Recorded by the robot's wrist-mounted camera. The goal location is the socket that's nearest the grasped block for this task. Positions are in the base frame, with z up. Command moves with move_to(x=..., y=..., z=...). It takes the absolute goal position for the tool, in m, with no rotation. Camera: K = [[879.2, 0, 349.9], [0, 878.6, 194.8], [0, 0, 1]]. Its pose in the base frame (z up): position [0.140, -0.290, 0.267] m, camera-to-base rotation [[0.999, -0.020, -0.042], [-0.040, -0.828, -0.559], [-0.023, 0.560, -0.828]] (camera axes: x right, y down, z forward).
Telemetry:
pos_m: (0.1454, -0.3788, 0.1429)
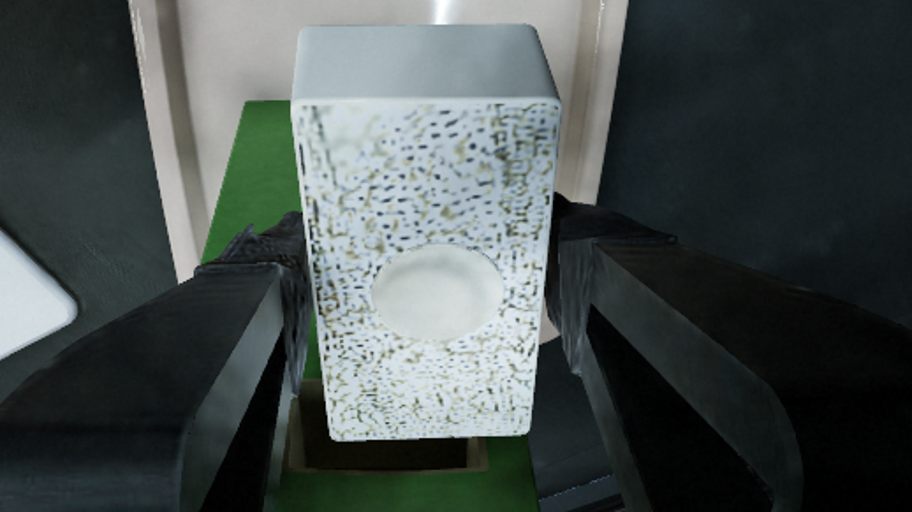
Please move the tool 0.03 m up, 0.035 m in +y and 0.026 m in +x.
move_to(x=0.1714, y=-0.3438, z=0.1729)
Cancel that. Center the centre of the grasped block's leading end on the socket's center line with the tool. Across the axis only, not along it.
move_to(x=0.1372, y=-0.3788, z=0.1389)
